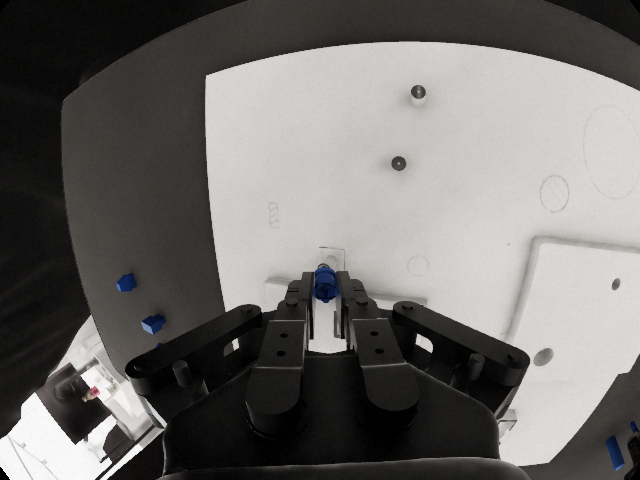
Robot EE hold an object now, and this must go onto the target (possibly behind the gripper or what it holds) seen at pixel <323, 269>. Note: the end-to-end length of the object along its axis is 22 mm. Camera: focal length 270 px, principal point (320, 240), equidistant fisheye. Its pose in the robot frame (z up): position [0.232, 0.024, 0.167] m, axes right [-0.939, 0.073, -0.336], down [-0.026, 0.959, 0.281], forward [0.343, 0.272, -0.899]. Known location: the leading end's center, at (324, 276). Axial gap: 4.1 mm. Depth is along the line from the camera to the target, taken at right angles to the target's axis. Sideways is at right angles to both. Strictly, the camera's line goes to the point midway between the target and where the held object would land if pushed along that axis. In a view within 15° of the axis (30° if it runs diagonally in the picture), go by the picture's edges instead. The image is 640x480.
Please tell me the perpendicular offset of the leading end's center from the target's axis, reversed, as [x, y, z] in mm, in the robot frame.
[1.8, -2.5, 0.0]

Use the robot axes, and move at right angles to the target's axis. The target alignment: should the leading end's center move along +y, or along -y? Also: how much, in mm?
3 mm -y

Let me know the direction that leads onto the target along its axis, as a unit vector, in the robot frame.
[0.00, 0.00, -1.00]

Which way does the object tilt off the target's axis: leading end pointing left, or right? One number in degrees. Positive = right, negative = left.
-23

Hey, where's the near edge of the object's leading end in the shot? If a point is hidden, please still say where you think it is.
(331, 268)

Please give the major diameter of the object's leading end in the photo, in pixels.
24

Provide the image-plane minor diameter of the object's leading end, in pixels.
19

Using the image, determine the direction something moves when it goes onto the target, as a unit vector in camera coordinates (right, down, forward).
[0.34, -0.28, 0.90]

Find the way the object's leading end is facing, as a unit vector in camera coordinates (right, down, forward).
[-0.01, -0.48, 0.88]

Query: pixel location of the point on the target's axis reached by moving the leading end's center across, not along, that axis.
(321, 272)

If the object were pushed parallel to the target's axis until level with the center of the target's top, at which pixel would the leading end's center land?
(326, 273)

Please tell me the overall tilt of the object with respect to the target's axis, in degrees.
23
